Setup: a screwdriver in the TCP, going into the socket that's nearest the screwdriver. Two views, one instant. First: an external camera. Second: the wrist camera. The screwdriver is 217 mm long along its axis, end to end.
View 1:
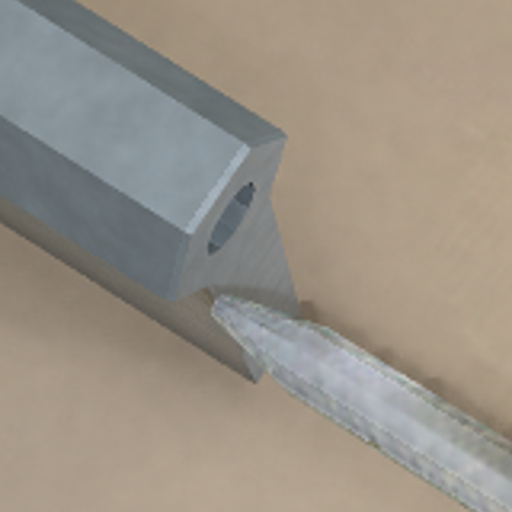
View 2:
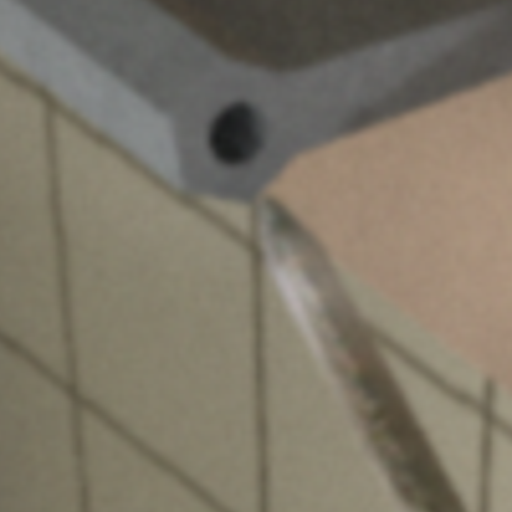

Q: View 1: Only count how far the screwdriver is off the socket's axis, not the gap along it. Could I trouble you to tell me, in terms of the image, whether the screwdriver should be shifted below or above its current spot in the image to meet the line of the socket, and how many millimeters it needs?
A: Above, 6 mm

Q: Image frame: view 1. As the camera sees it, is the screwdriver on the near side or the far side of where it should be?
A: the near side

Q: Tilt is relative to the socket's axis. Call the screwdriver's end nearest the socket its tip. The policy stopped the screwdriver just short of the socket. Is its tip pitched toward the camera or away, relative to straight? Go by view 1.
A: Its tip is pitched away from the camera.

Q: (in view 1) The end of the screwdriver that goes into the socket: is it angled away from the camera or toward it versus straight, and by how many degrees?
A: Away from the camera, 19°
